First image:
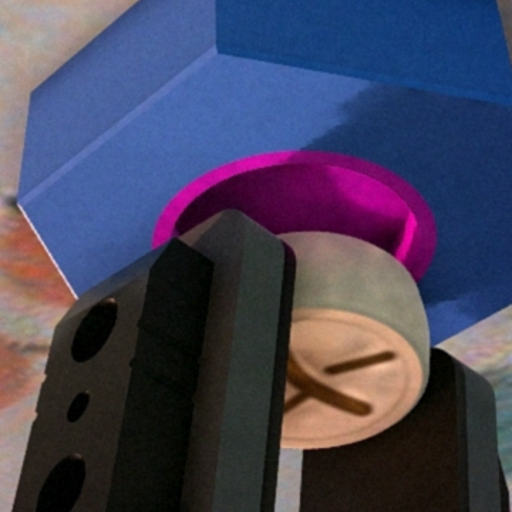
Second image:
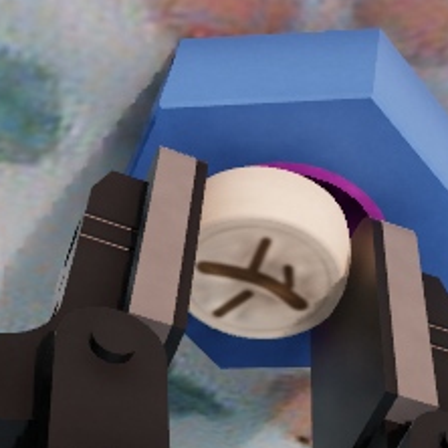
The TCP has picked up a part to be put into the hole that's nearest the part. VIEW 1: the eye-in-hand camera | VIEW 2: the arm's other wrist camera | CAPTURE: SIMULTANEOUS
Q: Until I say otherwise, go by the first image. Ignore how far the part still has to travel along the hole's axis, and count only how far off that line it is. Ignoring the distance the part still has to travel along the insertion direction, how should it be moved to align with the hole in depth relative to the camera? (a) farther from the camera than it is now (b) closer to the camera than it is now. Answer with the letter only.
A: b

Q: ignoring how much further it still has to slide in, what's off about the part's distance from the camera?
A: it's too far

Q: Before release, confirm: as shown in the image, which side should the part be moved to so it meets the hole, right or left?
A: Left

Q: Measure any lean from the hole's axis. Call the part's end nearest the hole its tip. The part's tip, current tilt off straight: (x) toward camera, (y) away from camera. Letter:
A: y
